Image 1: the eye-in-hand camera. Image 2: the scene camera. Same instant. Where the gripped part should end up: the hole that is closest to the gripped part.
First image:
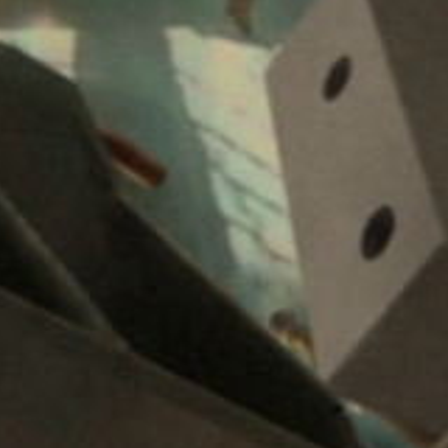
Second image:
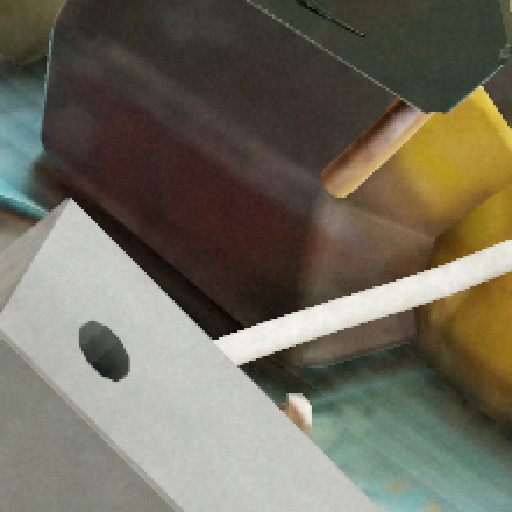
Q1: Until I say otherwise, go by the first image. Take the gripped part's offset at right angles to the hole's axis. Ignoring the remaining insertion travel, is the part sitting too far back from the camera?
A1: Yes.
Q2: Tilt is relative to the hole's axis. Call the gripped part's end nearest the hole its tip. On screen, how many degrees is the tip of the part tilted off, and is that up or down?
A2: 6°, down
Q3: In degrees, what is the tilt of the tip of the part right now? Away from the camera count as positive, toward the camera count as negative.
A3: +14°
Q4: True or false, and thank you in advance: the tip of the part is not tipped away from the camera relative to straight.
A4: False
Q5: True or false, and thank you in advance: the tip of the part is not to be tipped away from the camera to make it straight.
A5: True
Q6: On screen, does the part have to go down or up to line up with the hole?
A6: Up
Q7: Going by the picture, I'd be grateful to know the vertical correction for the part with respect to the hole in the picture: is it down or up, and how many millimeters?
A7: Up, 3.9 mm
